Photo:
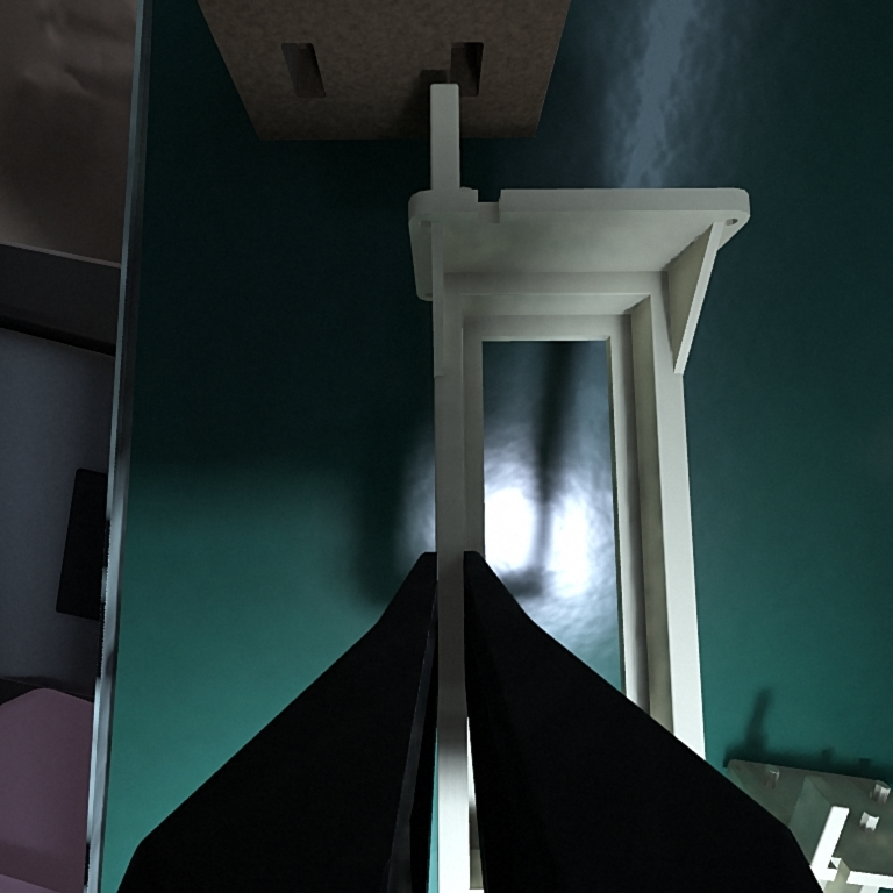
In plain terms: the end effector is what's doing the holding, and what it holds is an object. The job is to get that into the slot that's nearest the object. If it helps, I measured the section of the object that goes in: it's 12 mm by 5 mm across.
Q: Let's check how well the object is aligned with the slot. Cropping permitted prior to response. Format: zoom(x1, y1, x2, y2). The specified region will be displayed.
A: zoom(270, 0, 680, 410)
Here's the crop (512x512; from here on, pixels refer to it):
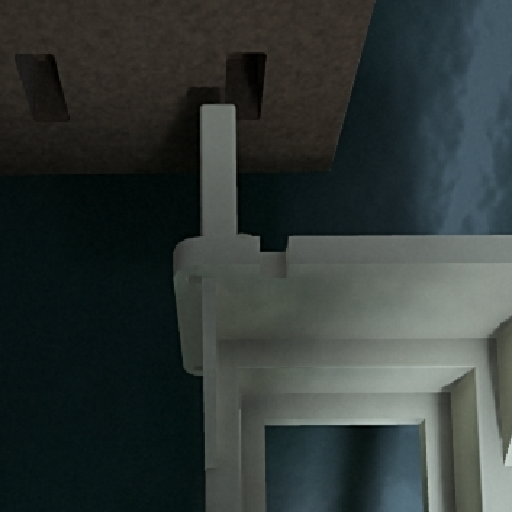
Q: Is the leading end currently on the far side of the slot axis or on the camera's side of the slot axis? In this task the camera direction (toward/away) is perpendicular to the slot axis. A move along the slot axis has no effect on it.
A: far side
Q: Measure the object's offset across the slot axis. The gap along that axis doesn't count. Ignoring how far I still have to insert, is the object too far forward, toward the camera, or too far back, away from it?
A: It's too far back.
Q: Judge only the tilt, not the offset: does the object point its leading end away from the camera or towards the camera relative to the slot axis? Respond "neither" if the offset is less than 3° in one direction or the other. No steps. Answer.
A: neither
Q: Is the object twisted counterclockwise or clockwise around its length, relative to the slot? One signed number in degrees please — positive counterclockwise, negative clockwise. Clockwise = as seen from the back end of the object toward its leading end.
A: 1
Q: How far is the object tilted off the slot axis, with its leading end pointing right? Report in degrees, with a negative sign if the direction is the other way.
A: 1
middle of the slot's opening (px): [244, 88]
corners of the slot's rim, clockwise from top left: [226, 52], [267, 52], [259, 120], [224, 120]
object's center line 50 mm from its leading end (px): [220, 462]
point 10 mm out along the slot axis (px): [246, 150]
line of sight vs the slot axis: 49°
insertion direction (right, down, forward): [-0.03, -0.99, 0.13]
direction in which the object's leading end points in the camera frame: [-0.01, -0.99, 0.12]
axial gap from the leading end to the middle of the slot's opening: 5.7 mm
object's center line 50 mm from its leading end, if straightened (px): [228, 460]
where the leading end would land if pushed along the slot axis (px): [216, 98]
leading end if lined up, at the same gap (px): [245, 123]
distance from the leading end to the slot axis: 4.4 mm
